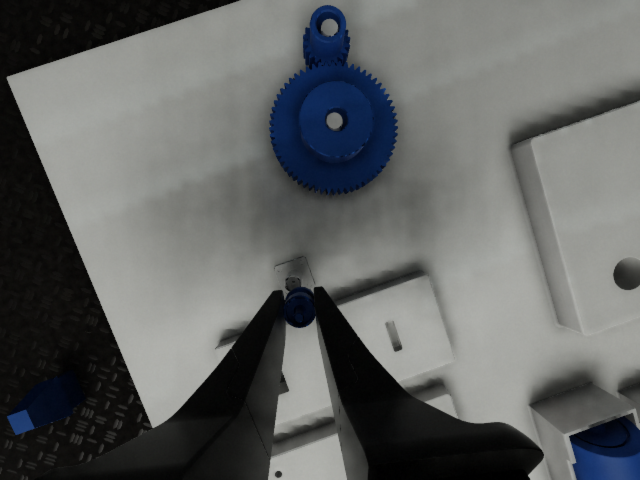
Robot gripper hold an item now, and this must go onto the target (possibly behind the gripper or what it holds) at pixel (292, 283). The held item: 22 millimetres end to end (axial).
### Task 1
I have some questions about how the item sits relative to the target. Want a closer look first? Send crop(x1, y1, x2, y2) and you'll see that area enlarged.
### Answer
crop(250, 240, 350, 340)
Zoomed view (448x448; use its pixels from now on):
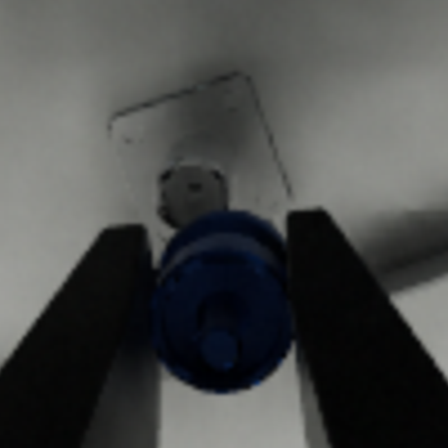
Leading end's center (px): [227, 277]
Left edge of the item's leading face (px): [158, 264]
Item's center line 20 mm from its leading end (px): [220, 340]
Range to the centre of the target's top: 12.1 cm
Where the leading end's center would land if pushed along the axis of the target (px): [227, 275]

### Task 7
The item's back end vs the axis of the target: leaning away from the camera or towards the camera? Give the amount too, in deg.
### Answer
Towards, 2.1 degrees

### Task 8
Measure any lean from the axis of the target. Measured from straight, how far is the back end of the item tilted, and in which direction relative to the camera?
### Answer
2.1°, toward the camera

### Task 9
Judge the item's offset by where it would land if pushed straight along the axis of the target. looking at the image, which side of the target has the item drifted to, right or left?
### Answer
right

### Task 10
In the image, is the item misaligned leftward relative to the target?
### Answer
No

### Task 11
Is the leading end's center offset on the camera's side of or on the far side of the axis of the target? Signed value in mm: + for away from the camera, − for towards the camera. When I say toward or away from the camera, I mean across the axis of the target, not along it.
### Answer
7.6

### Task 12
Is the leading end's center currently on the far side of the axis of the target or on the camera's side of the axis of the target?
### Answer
Far side
